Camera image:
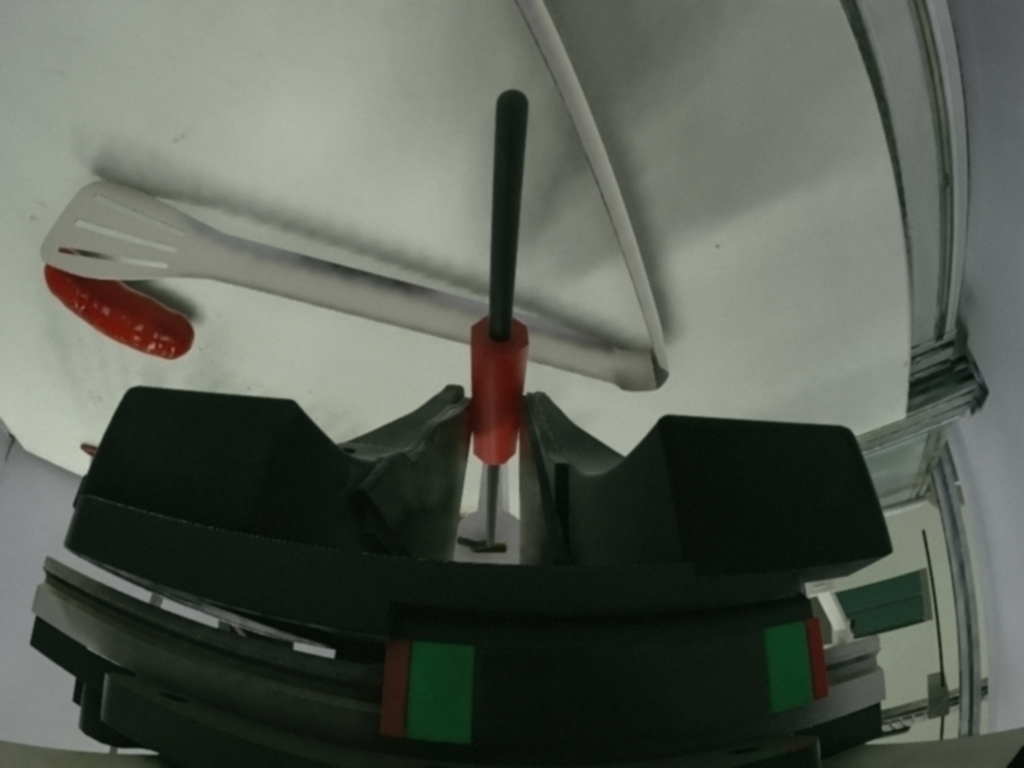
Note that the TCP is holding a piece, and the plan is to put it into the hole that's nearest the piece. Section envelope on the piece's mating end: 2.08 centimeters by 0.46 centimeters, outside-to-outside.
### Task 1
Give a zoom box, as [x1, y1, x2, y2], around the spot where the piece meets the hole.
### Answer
[390, 480, 550, 640]
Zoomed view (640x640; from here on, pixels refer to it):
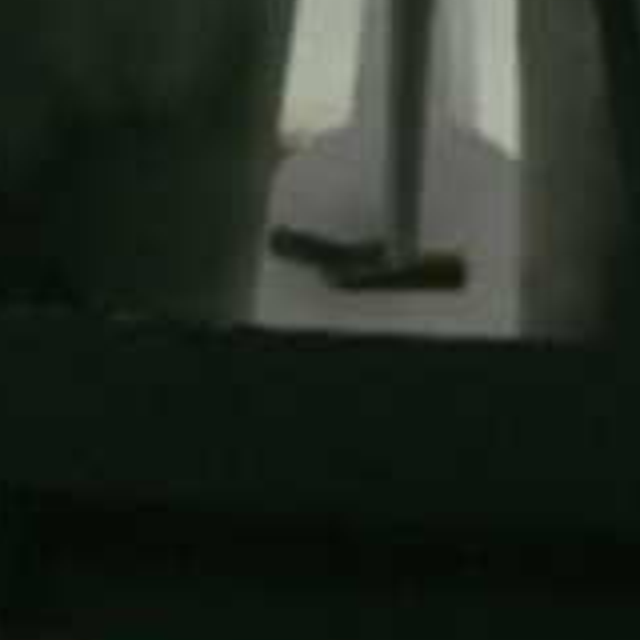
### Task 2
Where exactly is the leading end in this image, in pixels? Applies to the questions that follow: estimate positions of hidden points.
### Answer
(346, 268)
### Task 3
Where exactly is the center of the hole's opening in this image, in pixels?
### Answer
(392, 272)
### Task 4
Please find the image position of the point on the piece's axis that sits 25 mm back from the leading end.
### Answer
(343, 209)
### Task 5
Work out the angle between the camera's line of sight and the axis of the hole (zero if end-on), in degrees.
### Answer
18
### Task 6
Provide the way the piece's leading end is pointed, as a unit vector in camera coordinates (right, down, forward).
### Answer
[-0.06, 0.62, 0.78]
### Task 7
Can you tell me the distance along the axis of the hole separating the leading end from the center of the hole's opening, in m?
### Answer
0.0153
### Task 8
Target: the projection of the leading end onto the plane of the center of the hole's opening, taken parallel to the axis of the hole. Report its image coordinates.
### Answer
(373, 285)
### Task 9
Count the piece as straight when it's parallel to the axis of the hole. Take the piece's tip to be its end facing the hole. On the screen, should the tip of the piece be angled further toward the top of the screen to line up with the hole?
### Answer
Yes
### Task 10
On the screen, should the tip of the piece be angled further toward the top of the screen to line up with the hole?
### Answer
Yes
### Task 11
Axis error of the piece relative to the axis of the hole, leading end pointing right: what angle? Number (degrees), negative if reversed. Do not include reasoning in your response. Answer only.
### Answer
-15
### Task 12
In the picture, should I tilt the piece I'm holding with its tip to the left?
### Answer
No
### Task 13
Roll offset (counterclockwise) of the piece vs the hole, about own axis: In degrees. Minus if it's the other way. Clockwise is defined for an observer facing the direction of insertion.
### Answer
+5
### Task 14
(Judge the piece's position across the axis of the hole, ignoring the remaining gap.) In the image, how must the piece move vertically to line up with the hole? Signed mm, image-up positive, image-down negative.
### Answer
+2.0 mm
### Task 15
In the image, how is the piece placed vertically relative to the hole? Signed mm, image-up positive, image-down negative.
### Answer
-2.0 mm
